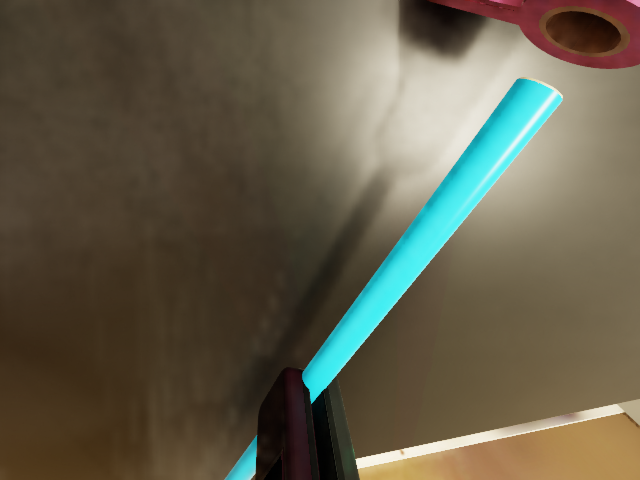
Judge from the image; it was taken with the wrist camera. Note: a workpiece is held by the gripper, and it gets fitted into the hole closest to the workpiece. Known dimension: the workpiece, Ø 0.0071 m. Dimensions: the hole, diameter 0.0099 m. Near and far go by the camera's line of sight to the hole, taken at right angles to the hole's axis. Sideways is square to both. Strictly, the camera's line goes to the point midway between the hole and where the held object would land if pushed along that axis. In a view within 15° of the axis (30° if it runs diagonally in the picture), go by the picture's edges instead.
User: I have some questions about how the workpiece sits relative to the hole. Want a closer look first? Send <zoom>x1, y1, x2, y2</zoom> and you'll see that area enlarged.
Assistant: <zoom>320, 0, 640, 320</zoom>
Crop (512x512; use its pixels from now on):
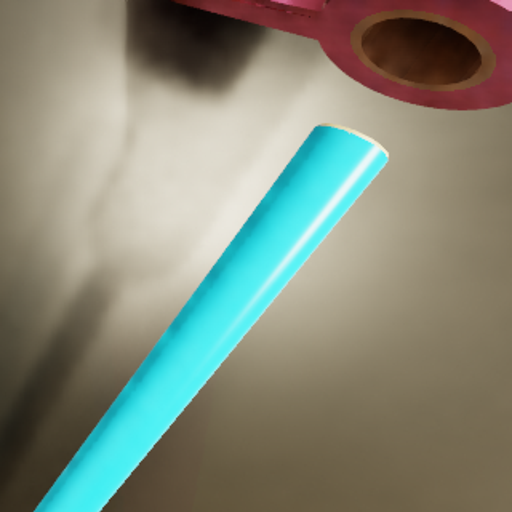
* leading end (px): (352,140)
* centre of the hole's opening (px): (417,53)
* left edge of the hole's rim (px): (362,34)
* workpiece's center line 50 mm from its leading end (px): (76,497)
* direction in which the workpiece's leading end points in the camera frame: [0.45, -0.78, -0.43]
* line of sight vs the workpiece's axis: 76°
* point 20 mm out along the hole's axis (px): (268,253)
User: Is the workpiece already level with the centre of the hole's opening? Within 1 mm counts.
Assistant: no
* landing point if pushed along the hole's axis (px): (425,42)
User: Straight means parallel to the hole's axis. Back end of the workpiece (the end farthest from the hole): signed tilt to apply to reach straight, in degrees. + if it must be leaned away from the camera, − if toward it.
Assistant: -4°
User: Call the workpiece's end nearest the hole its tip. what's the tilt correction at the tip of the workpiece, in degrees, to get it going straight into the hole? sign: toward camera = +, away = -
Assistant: -4°
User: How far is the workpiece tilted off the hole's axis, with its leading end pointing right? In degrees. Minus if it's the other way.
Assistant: 1
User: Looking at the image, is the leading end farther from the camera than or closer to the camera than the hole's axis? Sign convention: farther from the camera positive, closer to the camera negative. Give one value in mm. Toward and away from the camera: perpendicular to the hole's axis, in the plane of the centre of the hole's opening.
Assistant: -1.9
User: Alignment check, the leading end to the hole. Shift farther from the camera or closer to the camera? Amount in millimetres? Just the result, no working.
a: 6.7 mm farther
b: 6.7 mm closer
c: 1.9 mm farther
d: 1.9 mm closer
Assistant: c
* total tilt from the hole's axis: 4°
